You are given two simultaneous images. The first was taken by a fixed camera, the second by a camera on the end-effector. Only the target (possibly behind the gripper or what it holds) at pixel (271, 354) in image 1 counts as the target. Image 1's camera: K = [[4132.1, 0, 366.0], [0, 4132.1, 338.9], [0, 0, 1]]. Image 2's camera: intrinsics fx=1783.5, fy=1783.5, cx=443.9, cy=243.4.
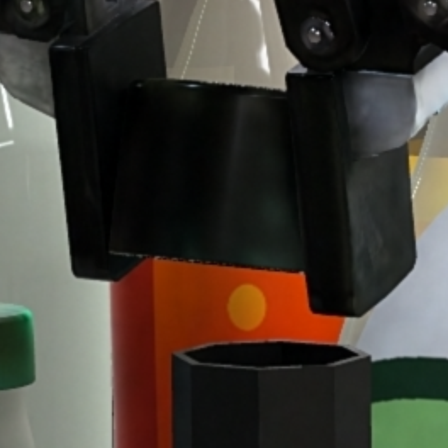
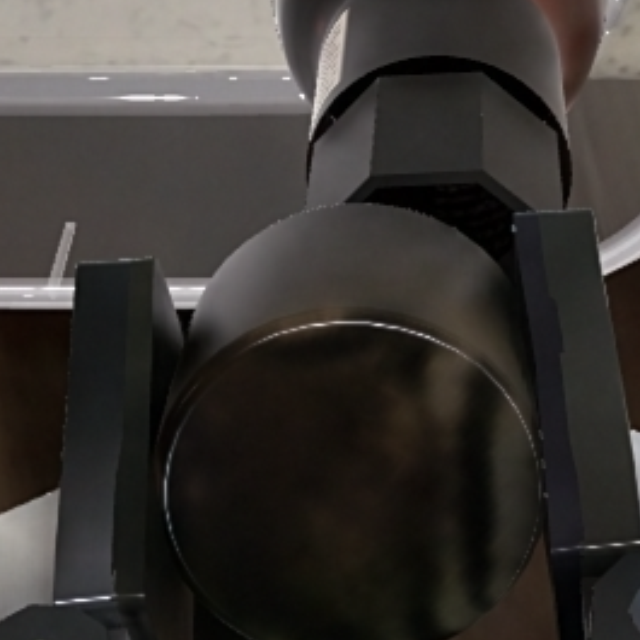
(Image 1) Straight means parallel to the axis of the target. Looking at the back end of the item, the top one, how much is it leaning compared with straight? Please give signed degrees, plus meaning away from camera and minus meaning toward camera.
+7°
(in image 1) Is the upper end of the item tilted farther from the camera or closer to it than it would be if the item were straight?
farther
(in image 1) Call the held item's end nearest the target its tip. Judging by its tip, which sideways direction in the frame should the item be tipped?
Right
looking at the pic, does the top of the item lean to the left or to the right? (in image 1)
right
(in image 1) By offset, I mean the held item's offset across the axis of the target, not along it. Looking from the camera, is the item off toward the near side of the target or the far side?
Far side
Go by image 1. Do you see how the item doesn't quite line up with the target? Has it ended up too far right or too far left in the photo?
It's ended up too far left.
